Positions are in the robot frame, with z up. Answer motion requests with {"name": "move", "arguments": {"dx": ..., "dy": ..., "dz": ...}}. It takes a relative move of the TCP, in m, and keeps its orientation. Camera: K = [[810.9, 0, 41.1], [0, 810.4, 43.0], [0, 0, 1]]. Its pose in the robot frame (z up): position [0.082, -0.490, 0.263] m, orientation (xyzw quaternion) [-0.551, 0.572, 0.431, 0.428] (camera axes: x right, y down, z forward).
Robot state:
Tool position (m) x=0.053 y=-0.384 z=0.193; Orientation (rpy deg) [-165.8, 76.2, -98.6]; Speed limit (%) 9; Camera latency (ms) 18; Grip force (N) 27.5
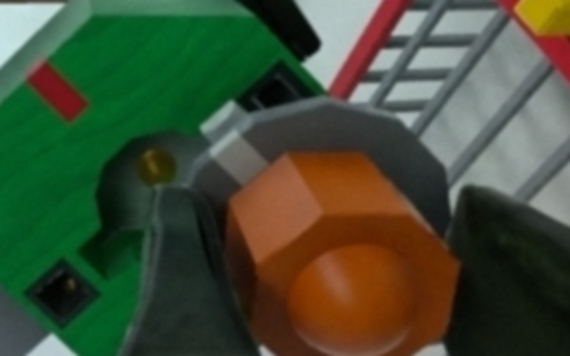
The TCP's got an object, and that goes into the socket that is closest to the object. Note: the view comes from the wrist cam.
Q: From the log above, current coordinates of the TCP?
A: x=0.053 y=-0.384 z=0.193
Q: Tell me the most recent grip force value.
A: 27.5 N
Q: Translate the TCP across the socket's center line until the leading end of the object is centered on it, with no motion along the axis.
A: {"name": "move", "arguments": {"dx": -0.006, "dy": 0.006, "dz": 0.017}}
